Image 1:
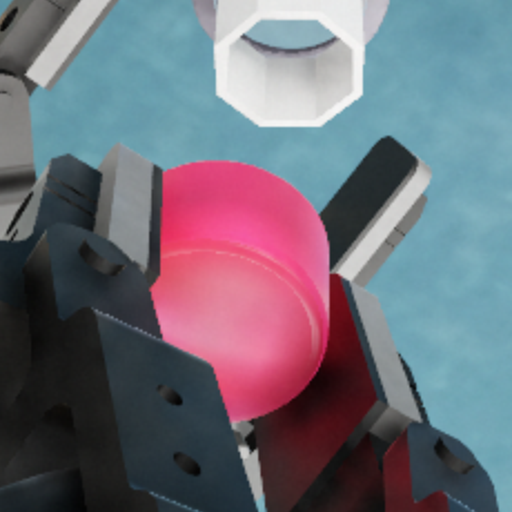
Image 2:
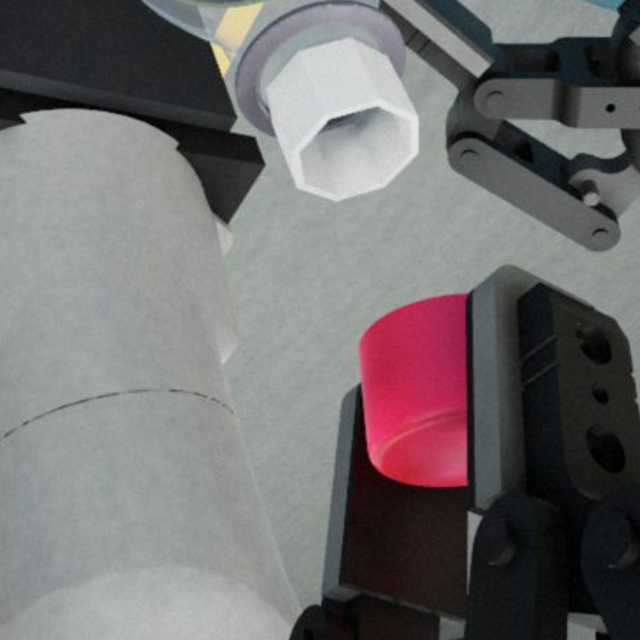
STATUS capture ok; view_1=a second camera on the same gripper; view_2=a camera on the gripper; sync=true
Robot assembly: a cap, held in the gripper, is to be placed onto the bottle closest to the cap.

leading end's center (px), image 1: (220, 255)
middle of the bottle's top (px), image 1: (289, 71)
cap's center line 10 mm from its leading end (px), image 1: (215, 296)
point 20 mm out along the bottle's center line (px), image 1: (287, 158)
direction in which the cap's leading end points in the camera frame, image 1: [0.02, -0.52, 0.85]
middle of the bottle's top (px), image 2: (356, 153)
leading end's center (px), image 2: (450, 342)
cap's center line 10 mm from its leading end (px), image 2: (459, 398)
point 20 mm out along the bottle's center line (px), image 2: (395, 240)
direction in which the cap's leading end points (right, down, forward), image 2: [-0.10, -0.83, 0.55]
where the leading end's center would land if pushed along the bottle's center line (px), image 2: (376, 181)
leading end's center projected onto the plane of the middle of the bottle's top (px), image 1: (231, 87)
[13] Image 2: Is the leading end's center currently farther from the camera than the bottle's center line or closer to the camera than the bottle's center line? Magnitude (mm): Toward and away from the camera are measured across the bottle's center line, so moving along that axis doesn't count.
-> 9.6 mm farther
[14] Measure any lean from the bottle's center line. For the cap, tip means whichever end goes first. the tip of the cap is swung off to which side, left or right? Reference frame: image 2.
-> right
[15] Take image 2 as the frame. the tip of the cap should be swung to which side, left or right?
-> left
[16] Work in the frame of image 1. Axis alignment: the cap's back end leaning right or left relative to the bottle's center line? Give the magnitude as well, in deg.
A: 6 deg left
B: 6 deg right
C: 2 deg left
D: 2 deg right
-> C
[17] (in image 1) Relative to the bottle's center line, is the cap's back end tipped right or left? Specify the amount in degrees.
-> 2 deg left
